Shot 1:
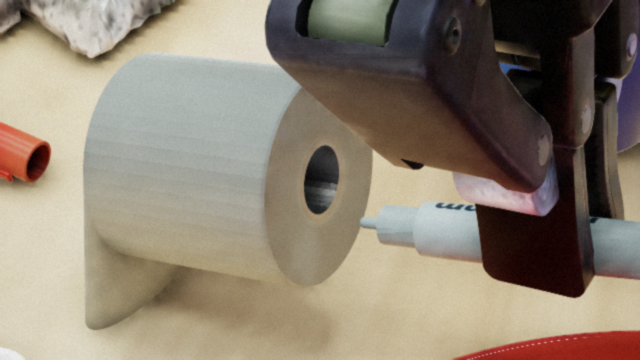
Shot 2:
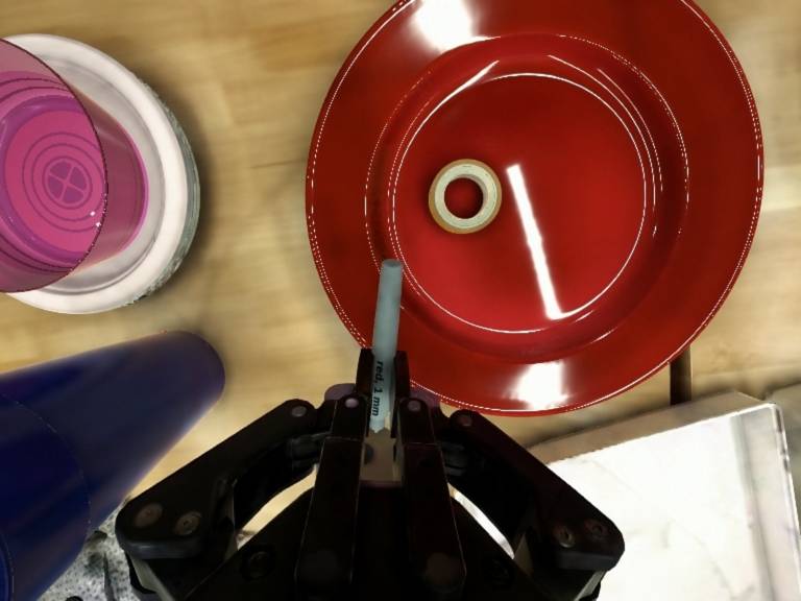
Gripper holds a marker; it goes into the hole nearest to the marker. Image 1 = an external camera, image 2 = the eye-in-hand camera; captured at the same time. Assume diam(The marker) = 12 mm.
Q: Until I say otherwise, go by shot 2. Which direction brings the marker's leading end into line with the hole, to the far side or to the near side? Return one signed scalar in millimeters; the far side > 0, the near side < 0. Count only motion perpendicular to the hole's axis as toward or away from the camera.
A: -4
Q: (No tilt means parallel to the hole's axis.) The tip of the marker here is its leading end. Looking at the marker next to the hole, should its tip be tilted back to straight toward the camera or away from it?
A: Its tip should be tilted back toward the camera.
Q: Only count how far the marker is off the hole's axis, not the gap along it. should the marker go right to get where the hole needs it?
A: no
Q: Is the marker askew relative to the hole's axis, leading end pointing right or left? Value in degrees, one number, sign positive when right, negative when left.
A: -1
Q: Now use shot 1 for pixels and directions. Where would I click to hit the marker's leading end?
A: [360, 222]
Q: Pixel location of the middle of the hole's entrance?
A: [321, 179]
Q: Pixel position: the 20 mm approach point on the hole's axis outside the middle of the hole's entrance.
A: [400, 191]
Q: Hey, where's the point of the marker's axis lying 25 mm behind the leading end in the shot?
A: [462, 232]
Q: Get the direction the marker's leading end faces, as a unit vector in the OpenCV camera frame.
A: [-0.84, -0.07, 0.54]
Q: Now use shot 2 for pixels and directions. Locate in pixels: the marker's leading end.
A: [376, 431]
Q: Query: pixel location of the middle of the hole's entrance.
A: [360, 453]
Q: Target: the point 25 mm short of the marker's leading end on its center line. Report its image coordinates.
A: [379, 400]
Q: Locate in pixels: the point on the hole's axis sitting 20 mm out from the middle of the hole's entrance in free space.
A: [361, 427]
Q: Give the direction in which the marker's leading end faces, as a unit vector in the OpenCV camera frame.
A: [-0.10, 0.85, 0.51]
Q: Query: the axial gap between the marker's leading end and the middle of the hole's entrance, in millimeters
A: 13
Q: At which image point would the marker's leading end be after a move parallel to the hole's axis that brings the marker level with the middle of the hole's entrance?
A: [374, 448]
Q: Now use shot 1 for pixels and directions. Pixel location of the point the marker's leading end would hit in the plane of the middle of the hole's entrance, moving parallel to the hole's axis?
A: [308, 213]
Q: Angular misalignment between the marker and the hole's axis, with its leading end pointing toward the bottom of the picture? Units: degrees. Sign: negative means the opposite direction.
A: 3
